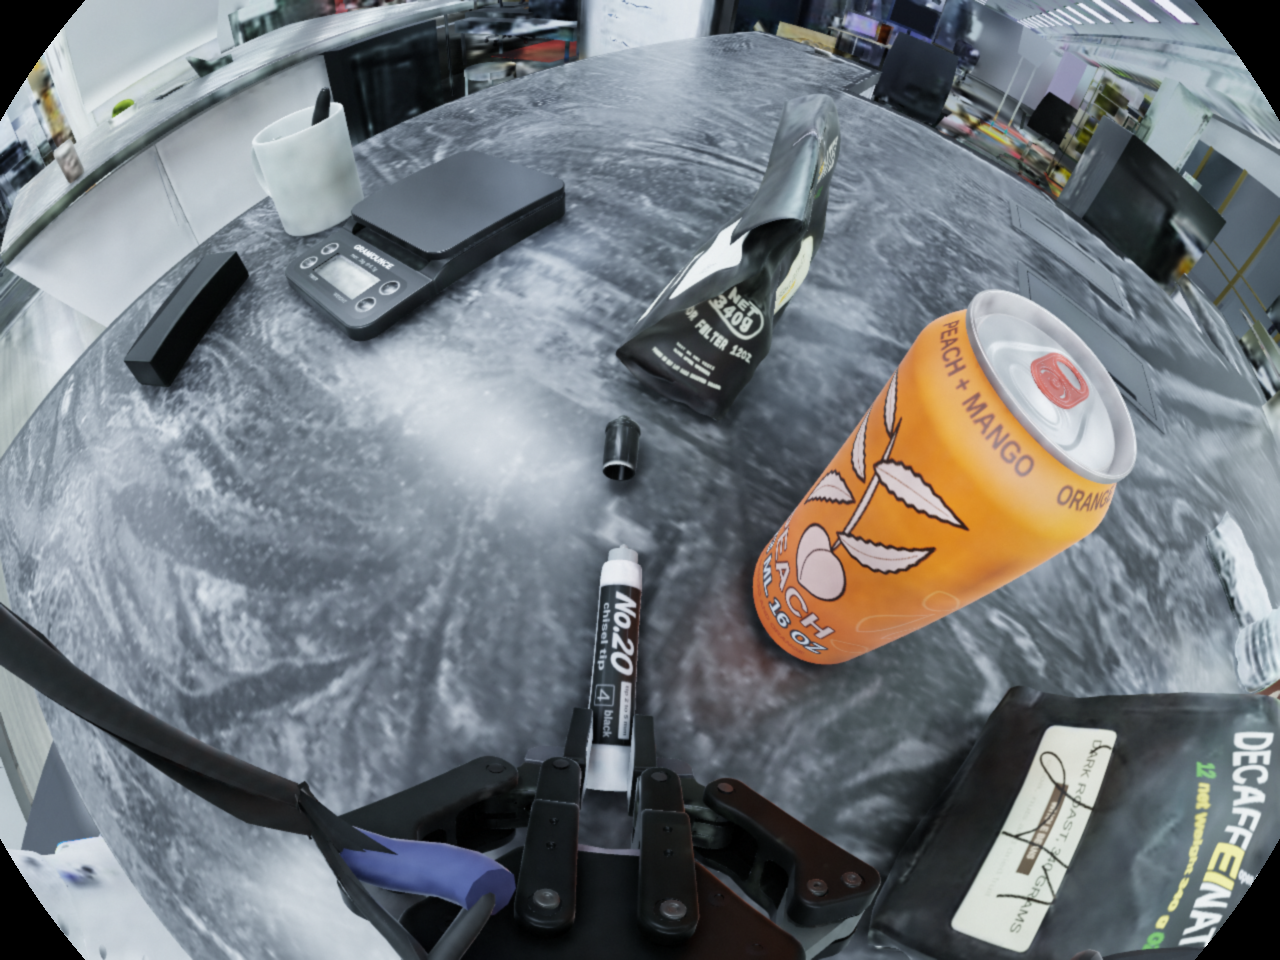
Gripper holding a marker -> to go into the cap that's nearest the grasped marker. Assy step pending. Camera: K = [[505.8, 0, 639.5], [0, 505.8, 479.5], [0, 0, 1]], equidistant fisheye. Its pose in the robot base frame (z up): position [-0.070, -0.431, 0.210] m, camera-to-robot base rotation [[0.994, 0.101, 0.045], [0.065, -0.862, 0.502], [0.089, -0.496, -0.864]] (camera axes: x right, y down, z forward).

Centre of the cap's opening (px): [618, 472]
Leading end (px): [624, 544]
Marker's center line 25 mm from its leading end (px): [619, 599]
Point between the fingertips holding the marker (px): [610, 736]
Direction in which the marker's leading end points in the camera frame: [0.06, -0.85, 0.52]
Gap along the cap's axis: 35 mm
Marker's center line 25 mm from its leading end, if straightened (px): [619, 599]
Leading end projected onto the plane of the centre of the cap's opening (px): [629, 476]

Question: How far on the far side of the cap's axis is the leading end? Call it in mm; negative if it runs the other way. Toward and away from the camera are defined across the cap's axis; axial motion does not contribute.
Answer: 2

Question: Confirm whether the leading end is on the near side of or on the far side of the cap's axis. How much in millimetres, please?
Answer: 2 mm to the far side

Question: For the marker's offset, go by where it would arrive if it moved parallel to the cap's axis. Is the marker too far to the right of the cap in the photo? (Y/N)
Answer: Y

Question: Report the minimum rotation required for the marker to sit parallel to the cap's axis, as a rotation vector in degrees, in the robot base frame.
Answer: [1, 0, 0]

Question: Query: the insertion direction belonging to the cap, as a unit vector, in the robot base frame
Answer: [0.00, 1.00, 0.00]

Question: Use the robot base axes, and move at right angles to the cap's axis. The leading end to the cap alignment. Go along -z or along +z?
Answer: +z

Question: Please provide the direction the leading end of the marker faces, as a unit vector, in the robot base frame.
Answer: [-0.01, 1.00, -0.02]
